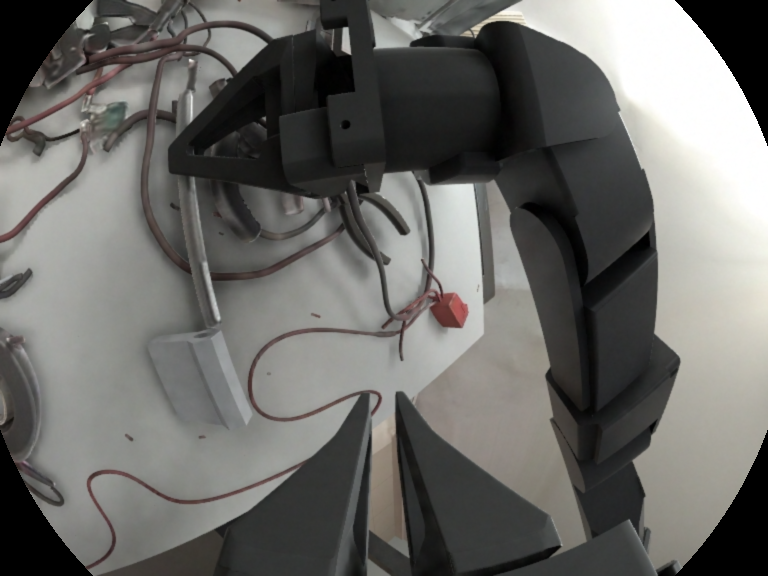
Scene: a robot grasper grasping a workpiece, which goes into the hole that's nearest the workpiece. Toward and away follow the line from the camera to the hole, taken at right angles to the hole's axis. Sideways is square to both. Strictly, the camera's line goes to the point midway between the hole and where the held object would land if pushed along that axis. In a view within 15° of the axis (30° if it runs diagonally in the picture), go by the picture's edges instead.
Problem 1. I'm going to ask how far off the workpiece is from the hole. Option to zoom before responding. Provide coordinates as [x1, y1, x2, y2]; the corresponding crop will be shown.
[160, 260, 260, 360]
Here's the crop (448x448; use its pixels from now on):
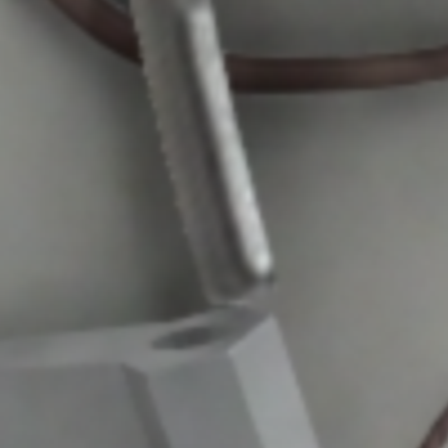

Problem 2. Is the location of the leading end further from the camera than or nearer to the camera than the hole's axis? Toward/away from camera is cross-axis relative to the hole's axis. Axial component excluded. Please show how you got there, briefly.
Leading end at (244, 304), hole at (192, 336)
Gap along the axis ≈ 0.7 mm
Pushed straight in, it lands at (245, 310)
Its miss has a component of 8.9 px further from the camera
Scale that way ≈ 2.32 px/mm
Offset = 8.9 / 2.32 = 3.8 mm
Final answer: further

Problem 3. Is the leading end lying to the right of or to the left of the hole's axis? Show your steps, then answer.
Leading end at (244, 304), hole at (192, 336)
Gap along the axis ≈ 0.7 mm
Pushed straight in, it lands at (245, 310)
Its miss has a component of 58.8 px to the right
Scale that way ≈ 8.28 px/mm
Offset = 58.8 / 8.28 = 7.1 mm
Final answer: right

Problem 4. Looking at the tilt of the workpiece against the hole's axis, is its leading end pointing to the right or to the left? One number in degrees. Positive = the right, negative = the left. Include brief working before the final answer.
Leading end at (244, 304)
30 mm back along its center line: (179, 49)
If it were straight, that would be at (176, 50)
The difference has a component of 3.0 px to the right
At about 8.52 px/mm, that's 3.0 / 8.52 = 0.4 mm
Its back end leans asin(0.4 / 30) = 1° that way, so its leading end points to the left
Final answer: -1
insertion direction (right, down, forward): [0.13, 0.96, 0.25]
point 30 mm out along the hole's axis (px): (119, 75)
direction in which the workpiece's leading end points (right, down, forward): [0.12, 0.96, 0.25]
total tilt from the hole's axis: 1 degree
